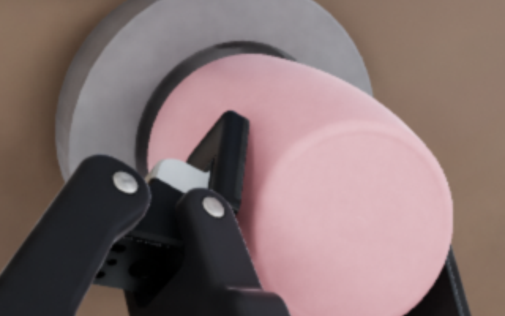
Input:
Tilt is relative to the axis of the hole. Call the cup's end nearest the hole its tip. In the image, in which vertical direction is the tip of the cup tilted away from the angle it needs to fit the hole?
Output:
Down
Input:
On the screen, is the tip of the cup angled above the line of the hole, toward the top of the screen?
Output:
No
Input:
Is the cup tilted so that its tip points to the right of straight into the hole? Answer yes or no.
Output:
yes
